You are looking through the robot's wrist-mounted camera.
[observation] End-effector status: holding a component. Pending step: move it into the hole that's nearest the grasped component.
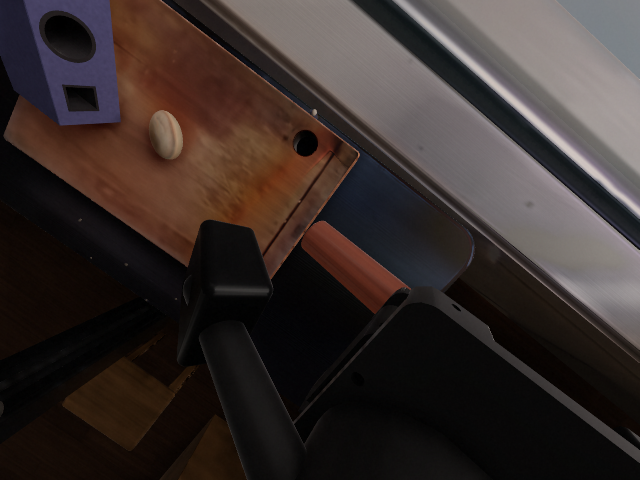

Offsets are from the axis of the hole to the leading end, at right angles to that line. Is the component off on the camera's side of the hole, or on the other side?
the camera's side
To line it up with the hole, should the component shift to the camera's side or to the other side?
the other side
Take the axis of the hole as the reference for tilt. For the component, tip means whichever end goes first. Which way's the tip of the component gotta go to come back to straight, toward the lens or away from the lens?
Toward
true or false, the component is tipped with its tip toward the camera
false
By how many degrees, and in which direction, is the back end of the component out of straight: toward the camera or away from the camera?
25°, toward the camera
